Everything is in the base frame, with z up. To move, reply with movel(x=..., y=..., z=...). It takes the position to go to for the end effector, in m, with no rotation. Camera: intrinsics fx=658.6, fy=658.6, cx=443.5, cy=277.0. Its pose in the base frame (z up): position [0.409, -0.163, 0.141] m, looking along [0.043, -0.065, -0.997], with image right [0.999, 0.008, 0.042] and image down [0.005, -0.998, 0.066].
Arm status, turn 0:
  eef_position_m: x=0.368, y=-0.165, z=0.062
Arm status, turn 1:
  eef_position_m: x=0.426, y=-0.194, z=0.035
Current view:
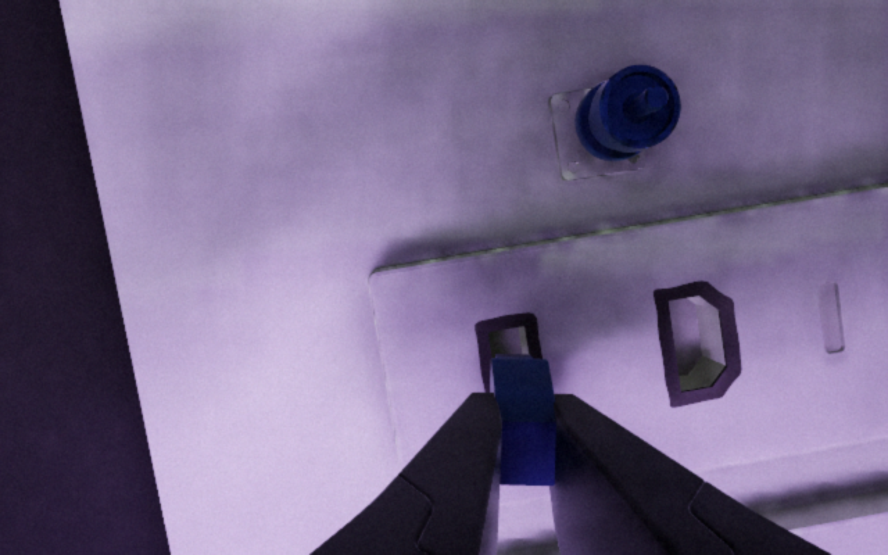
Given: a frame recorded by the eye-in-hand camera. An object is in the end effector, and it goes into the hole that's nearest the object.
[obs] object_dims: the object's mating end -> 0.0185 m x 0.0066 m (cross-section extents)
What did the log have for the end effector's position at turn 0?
x=0.368, y=-0.165, z=0.062
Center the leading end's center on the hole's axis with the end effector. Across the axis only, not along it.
movel(x=0.427, y=-0.190, z=0.035)
